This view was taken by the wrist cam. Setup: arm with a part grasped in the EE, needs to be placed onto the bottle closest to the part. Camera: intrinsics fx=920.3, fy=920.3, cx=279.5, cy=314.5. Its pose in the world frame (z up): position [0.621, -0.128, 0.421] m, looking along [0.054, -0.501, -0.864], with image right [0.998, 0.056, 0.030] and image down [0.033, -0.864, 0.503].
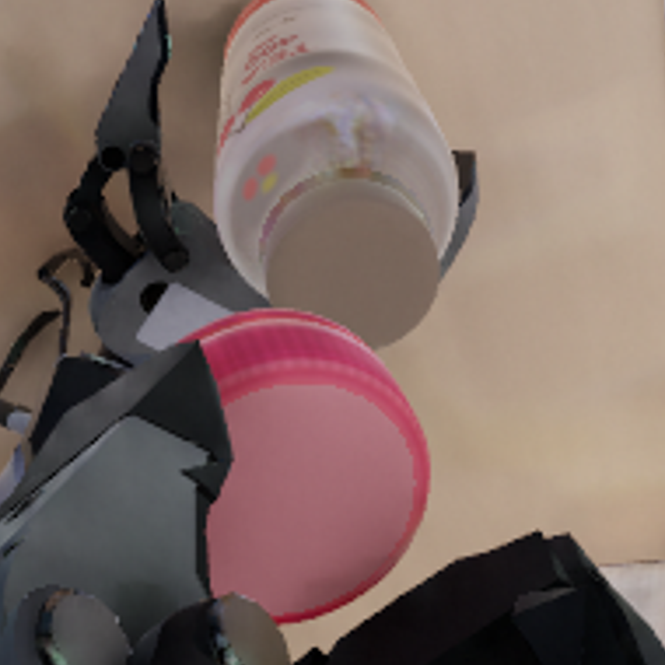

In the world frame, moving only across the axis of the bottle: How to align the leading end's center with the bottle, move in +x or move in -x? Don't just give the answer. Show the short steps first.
Move right ≈ 18.9 mm, along [0.98, 0.18, 0.00]
Move away from the camera ≈ 12.1 mm, along [0.18, -0.98, 0.00]
x: 18.9 × 0.98 + 12.1 × 0.18 = 20.7 mm
=> +x

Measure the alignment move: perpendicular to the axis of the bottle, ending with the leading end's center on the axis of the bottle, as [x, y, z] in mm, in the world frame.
[20.8, -8.5, 0.0]

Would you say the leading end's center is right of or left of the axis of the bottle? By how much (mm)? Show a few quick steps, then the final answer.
Leading end at [263, 441], bottle at [353, 281]
Gap along the axis ≈ 67.0 mm
Pushed straight on, it lands at [258, 242]
Its miss has a component of 89.4 px left
Scale that way ≈ 4.73 px/mm
Offset = 89.4 / 4.73 = 18.9 mm
=> 18.9 mm left

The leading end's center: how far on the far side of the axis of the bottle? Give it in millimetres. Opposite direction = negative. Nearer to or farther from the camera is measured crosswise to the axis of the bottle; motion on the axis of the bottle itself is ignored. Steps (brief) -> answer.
Leading end at [263, 441], bottle at [353, 281]
Gap along the axis ≈ 67.0 mm
Pushed straight on, it lands at [258, 242]
Its miss has a component of 50.8 px toward the camera
Scale that way ≈ 4.21 px/mm
Offset = 50.8 / 4.21 = 12.1 mm
=> -12.1

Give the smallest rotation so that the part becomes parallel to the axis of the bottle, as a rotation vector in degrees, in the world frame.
[11, -10, 0]

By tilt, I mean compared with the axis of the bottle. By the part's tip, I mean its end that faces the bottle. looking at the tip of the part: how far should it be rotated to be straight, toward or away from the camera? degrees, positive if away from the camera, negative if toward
-9°

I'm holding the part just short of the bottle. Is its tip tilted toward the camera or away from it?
Away from the camera.

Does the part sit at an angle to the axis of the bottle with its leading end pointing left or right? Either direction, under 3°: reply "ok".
Left

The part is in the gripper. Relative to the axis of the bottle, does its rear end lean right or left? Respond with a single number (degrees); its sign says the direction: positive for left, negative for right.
-12
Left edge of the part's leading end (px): [121, 473]
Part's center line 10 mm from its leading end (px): [278, 475]
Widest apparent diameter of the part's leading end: 285 px
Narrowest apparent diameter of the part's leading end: 248 px
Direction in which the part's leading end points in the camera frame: [-0.22, -0.33, 0.92]
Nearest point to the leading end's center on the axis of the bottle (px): [397, 489]
